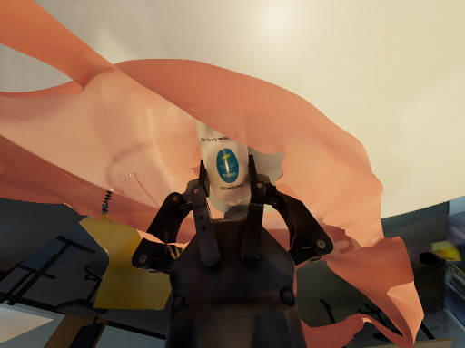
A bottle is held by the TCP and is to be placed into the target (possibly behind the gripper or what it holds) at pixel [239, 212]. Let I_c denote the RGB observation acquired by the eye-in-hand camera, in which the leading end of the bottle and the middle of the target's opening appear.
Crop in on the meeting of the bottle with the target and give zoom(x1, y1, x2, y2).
zoom(170, 150, 270, 250)
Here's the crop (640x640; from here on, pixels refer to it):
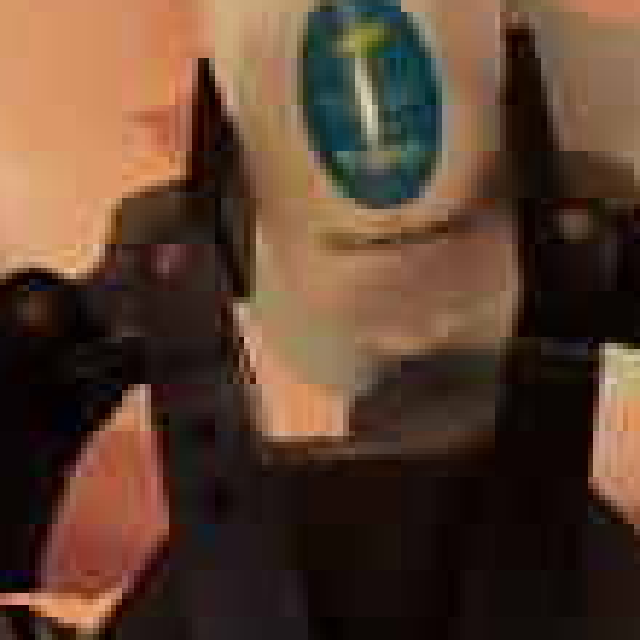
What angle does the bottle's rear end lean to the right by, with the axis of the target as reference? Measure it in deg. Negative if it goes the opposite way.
+8
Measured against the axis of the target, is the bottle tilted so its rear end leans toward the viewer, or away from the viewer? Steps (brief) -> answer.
If it were straight, the bottle would be seen about 49° from end-on
It's seen about 41° from end-on
Its rear end leans 49 - 41 = 8° toward the viewer, so its leading end points away from the viewer
Final answer: toward
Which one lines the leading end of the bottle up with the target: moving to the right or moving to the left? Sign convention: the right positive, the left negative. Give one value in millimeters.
+0.7
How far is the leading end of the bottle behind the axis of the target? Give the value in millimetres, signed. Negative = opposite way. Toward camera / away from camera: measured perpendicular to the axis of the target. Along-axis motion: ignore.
-1.9
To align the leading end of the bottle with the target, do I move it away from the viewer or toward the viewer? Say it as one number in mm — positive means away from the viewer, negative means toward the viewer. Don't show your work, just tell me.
+1.9
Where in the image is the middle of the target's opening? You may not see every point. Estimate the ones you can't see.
(443,397)
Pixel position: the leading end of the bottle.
(408,318)
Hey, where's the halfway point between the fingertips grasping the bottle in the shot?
(371,73)
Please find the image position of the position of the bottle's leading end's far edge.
(396,287)
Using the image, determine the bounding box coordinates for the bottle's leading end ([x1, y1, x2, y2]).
[364, 285, 452, 353]
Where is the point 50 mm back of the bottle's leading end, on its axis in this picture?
(372,124)
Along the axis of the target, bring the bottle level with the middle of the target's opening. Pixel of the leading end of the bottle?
(442,404)
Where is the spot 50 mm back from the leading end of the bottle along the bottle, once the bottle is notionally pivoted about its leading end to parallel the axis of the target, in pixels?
(326,115)
